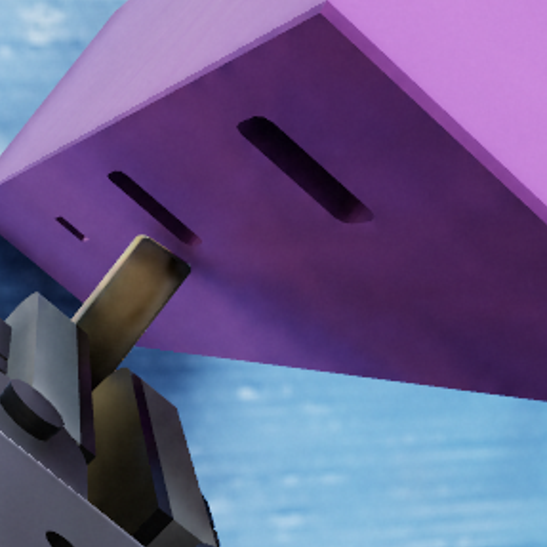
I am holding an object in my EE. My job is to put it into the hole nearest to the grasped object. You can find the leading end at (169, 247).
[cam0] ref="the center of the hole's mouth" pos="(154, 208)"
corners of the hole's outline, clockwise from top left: (104, 175), (119, 168), (206, 243), (186, 246)
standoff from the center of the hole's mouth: 0.5 mm
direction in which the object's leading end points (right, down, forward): [0.61, -0.79, 0.08]
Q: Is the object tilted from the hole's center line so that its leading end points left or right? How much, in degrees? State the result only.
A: 0°
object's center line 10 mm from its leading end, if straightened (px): (112, 319)
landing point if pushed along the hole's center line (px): (172, 244)
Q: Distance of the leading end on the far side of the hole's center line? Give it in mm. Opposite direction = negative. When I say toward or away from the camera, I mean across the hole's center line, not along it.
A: 8.3
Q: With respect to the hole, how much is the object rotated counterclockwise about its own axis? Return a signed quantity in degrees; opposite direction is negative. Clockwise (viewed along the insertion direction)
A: -8
